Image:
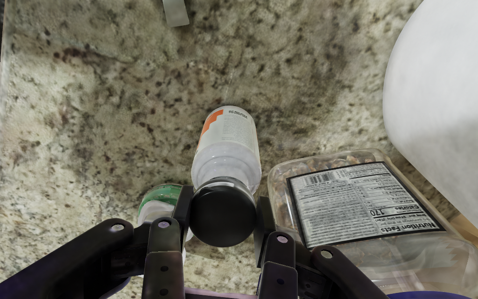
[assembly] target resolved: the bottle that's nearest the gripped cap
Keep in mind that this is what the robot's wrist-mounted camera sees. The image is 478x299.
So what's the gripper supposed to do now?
Tilt the gripped cap's rear end 9 degrees away from the viewer, pivoting on its leading end. Move the gripped cap 4 mm toward the viewer. Then slide it straight on.
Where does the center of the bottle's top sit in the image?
(224, 196)
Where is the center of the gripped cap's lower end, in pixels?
(223, 206)
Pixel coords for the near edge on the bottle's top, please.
(226, 175)
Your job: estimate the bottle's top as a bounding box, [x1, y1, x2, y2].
[199, 176, 249, 215]
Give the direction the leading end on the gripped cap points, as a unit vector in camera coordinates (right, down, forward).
[0.00, -0.33, 0.94]
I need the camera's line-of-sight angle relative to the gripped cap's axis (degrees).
32 degrees
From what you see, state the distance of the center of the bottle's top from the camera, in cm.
17.1 cm
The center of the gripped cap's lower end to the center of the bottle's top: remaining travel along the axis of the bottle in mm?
5 mm
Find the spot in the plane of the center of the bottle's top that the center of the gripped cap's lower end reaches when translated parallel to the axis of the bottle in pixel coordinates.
(223, 201)
